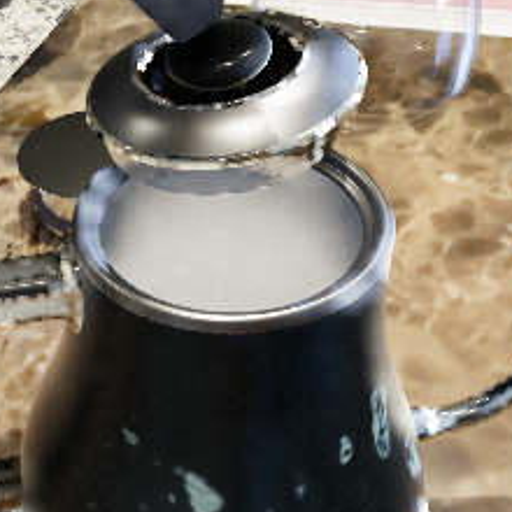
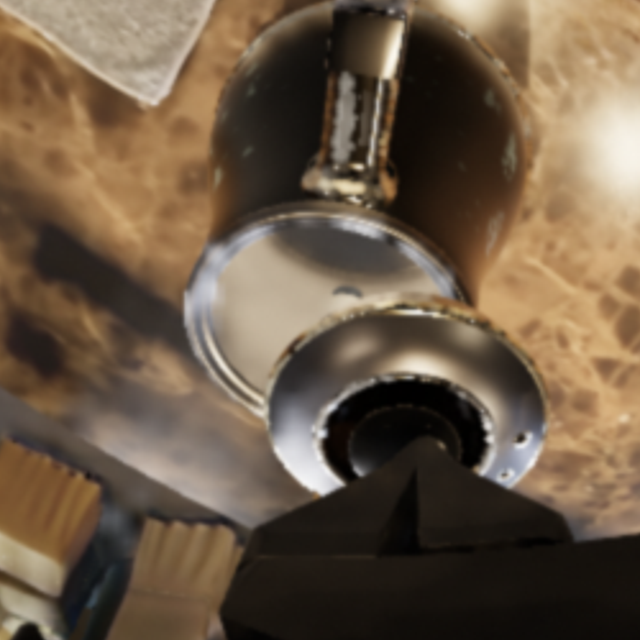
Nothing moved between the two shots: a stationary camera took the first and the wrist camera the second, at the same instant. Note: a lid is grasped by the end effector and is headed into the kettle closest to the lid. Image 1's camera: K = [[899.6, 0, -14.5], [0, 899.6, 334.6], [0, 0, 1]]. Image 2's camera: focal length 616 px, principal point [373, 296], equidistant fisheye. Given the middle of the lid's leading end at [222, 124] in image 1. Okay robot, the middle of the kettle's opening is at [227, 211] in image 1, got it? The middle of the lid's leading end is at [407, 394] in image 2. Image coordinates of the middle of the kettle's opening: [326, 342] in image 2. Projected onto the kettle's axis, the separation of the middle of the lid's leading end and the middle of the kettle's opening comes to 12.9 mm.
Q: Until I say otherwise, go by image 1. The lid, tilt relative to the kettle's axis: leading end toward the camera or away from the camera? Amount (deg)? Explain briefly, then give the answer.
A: Leading end at [222, 124]
20 mm back along its center line: [218, 65]
If it were straight, that would be at [225, 64]
The difference has a component of 0.9 px toward the camera
At about 1.79 px/mm, that's 0.9 / 1.79 = 0.5 mm
Its tail end leans asin(0.5 / 20) = 1° that way, so its leading end points away from the camera
Final answer: Away, 1°

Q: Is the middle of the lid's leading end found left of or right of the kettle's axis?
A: Left

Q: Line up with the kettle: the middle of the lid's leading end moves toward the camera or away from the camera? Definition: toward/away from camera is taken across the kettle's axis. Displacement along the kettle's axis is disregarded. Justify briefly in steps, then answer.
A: Image 1: leading end at [222, 124], kettle at [227, 211]
Image 2: leading end at [407, 394], kettle at [326, 342]
Let g be the gap along the axis, d the offset away from image 1's camera, and s the offset to the right in image 1
s ≈ -2.8 mm
In image 1 it looks 26.4 mm out along the axis: 0.79 g + 0.62 d = 26.4
In image 2 it looks 26.4 mm across the axis (right is positive): 0.99 d - 0.16 s = 26.4
Solving: g = 12.8 mm, d = 26.2 mm
Final answer: Toward

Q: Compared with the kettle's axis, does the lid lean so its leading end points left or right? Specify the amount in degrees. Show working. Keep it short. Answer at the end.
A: Leading end at [222, 124]
20 mm back along its center line: [218, 65]
If it were straight, that would be at [225, 64]
The difference has a component of 7.1 px left
At about 3.58 px/mm, that's 7.1 / 3.58 = 2.0 mm
Its tail end leans asin(2.0 / 20) = 6° that way, so its leading end points right
Final answer: Right, 6°

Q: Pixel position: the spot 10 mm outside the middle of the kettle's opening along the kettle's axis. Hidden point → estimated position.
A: [228, 184]

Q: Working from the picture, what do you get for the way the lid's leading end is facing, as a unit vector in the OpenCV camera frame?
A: [0.24, 0.68, 0.69]

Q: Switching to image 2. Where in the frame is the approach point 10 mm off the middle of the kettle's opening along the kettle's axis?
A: [321, 364]

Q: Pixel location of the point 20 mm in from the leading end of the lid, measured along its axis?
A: [405, 441]

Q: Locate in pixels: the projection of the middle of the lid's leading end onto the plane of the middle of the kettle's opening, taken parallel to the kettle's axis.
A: [409, 364]

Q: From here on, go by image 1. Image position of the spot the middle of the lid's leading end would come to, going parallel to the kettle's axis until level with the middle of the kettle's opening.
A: [220, 159]
